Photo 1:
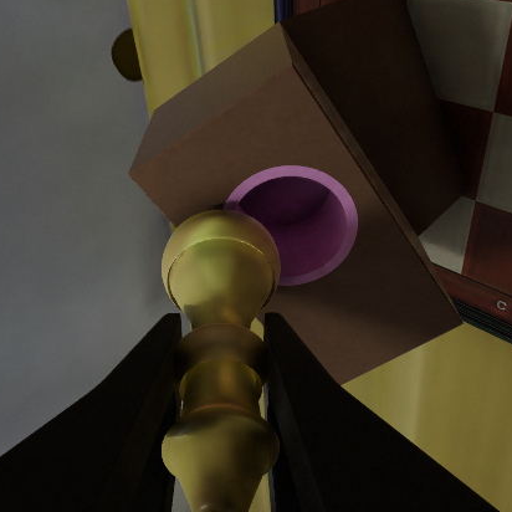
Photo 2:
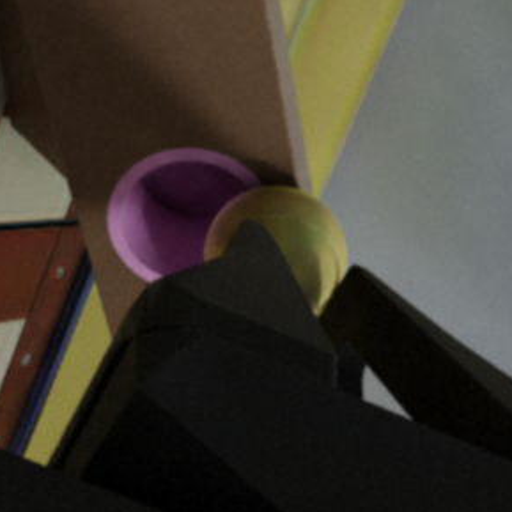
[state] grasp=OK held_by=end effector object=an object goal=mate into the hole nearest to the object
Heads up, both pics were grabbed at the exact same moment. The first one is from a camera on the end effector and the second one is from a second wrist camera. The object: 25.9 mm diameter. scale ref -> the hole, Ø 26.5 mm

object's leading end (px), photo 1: [221, 255]
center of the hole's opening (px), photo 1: [288, 229]
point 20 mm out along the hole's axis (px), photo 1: [296, 280]
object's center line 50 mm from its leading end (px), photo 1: [220, 442]
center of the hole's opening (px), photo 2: [191, 223]
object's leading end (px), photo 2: [276, 243]
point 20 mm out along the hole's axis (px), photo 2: [182, 282]
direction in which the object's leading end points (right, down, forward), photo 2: [0.09, -0.44, 0.89]
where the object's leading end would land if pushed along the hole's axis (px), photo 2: [276, 234]
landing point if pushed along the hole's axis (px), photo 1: [221, 247]

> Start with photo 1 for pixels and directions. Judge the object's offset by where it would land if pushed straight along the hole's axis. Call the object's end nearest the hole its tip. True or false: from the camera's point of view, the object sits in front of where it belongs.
False

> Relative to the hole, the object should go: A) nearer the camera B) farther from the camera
A

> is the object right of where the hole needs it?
no

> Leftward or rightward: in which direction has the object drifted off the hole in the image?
Leftward

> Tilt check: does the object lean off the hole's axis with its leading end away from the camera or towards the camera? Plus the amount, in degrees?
towards, 1 degree

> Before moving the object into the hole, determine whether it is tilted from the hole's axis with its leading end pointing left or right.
left

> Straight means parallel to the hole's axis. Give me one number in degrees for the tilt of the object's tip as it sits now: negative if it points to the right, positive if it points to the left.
+2°
